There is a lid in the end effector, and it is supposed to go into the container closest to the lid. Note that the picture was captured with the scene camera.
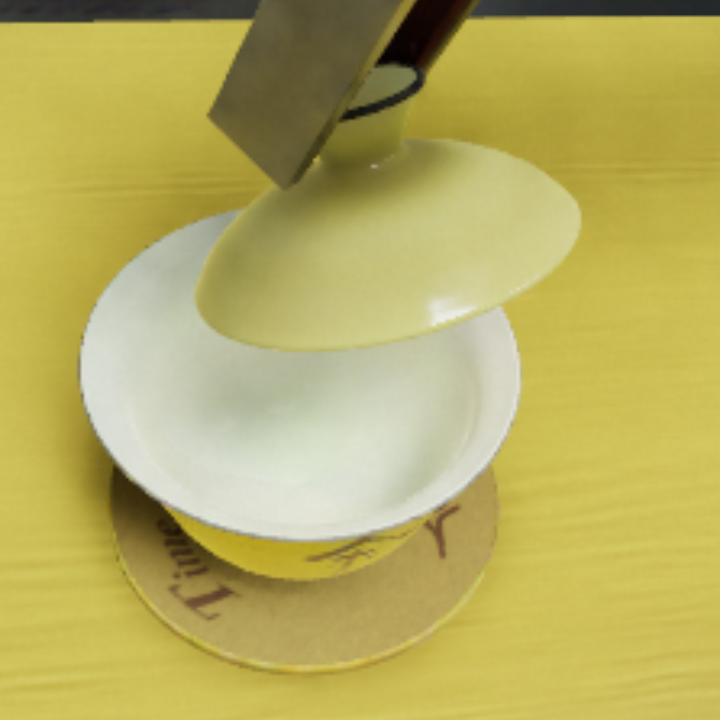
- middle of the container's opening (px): [304, 352]
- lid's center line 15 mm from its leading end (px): [367, 177]
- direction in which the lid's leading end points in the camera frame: [0.21, 0.79, 0.57]
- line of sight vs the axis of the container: 41 degrees
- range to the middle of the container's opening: 21.5 cm
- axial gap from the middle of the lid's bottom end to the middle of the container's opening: 23.2 mm
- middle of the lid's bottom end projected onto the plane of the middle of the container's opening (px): [375, 334]

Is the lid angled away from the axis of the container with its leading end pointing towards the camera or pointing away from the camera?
towards

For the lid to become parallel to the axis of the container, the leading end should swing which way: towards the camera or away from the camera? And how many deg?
20 degrees away

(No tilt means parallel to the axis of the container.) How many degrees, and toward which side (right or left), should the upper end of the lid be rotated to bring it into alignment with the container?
17° to the right

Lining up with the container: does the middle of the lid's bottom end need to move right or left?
left

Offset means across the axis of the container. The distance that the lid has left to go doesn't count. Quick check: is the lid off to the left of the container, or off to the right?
It's off to the right.

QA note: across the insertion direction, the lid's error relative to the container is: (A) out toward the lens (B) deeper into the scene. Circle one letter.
B
